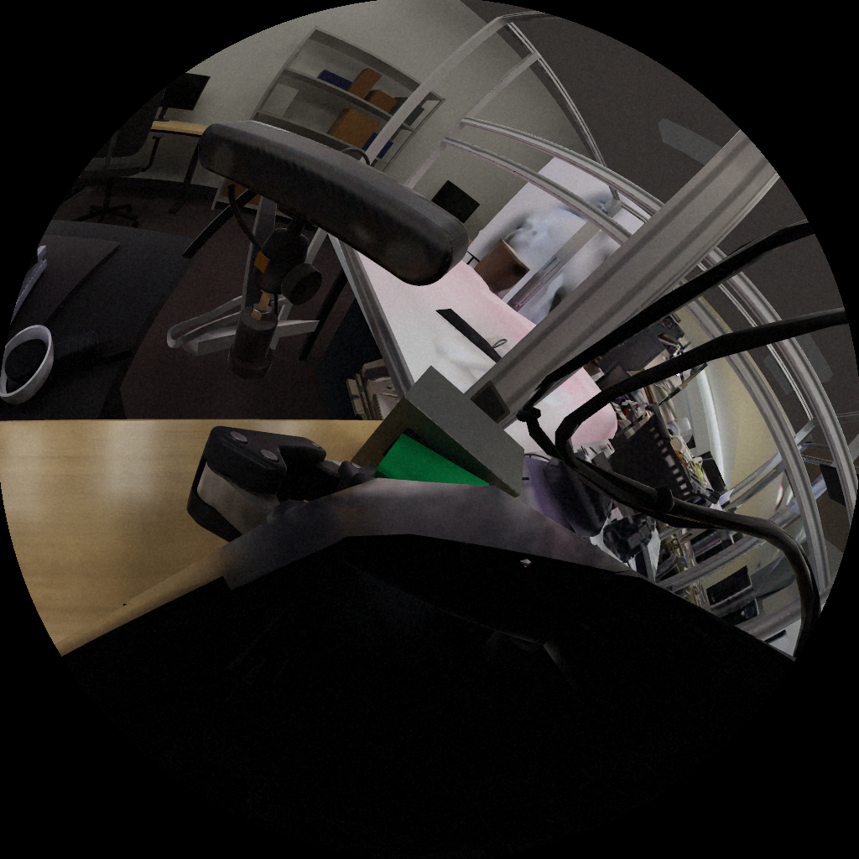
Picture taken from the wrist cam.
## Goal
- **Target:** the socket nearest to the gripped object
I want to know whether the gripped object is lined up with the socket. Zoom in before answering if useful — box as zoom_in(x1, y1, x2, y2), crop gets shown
zoom_in(350, 360, 540, 550)
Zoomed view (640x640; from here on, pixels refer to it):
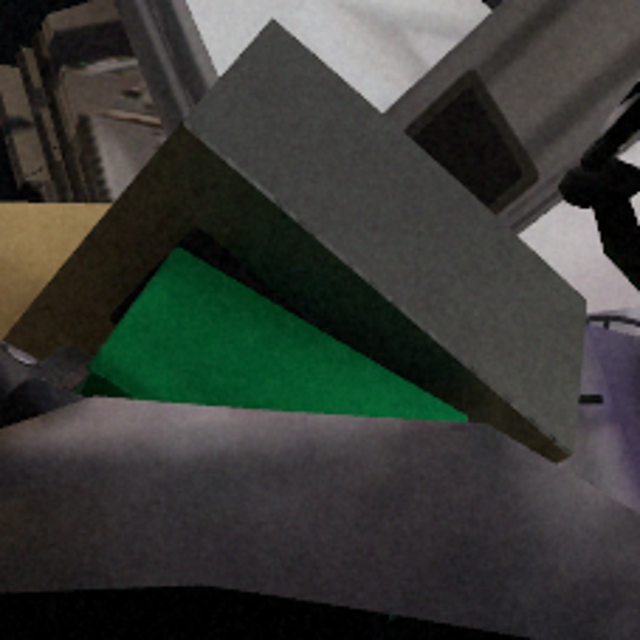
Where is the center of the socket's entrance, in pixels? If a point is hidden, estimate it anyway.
(278, 379)
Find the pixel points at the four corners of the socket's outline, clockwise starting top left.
(195, 224), (455, 440), (347, 508), (107, 318)
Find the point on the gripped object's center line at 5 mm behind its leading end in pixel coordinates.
(280, 401)
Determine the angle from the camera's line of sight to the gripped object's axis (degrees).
42°
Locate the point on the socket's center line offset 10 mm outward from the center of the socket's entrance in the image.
(262, 413)
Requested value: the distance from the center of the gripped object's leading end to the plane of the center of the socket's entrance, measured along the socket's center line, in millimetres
2.5 mm
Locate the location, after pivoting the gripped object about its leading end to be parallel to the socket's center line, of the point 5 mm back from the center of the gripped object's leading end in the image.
(280, 402)
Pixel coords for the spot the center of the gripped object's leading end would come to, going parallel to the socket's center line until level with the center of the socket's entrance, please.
(292, 377)
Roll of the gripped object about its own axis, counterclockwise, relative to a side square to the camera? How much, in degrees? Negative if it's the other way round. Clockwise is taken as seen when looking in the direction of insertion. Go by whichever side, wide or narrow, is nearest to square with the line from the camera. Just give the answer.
-8
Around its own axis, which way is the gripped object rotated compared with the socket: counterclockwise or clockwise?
Counterclockwise
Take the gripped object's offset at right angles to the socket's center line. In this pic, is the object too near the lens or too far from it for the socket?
Too near
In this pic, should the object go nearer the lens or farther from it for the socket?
Farther
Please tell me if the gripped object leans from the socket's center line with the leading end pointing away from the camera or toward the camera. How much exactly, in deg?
Away, 3°
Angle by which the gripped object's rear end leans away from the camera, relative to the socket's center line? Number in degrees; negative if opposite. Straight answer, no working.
-3
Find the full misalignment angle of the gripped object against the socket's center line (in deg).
3°
